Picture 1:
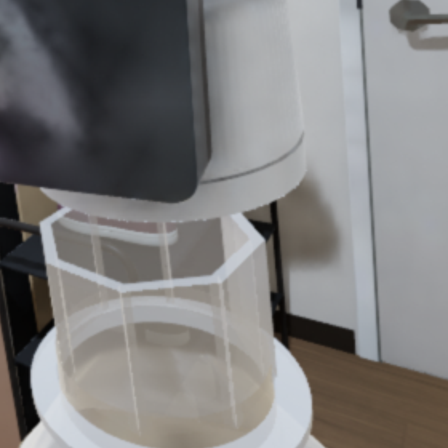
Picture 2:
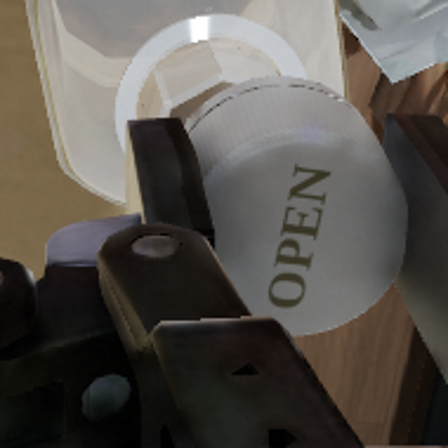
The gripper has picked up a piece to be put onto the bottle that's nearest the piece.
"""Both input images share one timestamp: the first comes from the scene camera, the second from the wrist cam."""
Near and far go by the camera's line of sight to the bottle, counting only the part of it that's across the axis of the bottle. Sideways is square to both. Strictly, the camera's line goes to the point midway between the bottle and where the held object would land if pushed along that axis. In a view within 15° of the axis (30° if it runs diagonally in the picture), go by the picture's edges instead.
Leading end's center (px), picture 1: (160, 163)
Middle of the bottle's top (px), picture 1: (142, 230)
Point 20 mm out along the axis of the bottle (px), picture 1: (122, 71)
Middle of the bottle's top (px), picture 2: (230, 152)
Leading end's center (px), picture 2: (272, 177)
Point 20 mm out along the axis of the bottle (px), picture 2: (252, 204)
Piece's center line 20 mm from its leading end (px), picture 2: (297, 232)
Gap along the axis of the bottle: 7 mm
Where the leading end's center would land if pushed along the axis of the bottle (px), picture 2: (264, 161)
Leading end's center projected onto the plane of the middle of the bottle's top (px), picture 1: (166, 212)

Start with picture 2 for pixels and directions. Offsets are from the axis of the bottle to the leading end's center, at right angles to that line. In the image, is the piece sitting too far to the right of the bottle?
Yes

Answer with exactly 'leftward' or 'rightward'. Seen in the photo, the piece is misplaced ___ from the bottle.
rightward

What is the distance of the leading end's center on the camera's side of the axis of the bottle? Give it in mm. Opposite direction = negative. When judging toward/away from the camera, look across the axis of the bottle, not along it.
-3

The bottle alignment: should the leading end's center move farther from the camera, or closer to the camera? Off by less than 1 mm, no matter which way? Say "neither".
Closer

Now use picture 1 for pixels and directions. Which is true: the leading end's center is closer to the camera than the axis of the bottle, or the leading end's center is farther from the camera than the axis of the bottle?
Farther
